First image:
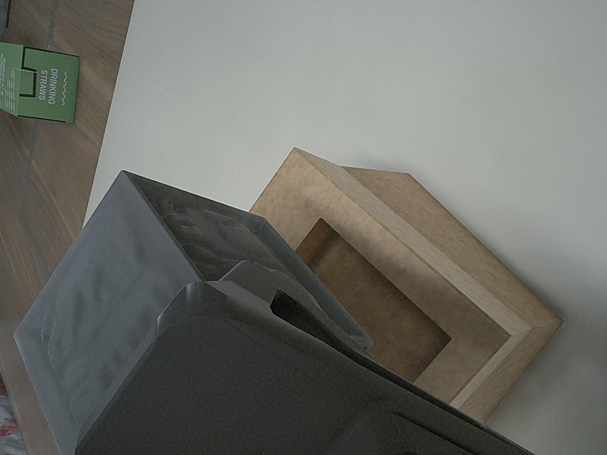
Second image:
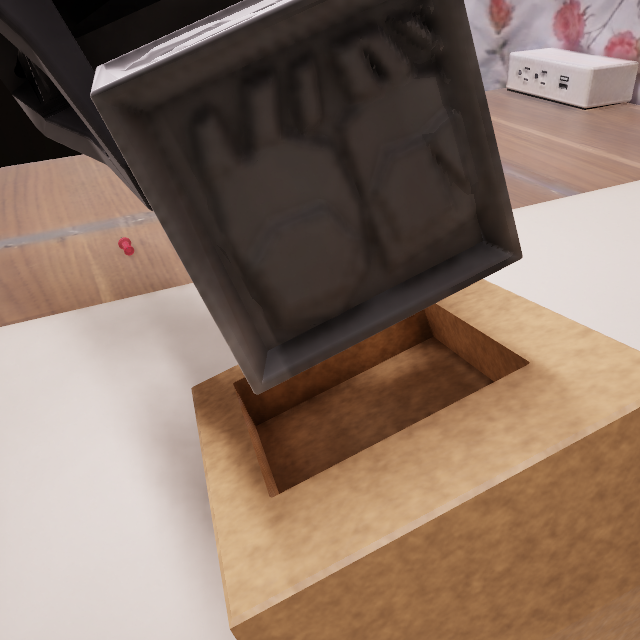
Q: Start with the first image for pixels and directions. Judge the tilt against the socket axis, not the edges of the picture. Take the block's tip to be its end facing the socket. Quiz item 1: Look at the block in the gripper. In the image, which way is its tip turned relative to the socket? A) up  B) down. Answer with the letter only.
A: B

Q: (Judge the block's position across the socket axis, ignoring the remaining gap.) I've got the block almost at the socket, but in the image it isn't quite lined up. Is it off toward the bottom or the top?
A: top

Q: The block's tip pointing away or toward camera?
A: toward

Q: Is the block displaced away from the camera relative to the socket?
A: Yes
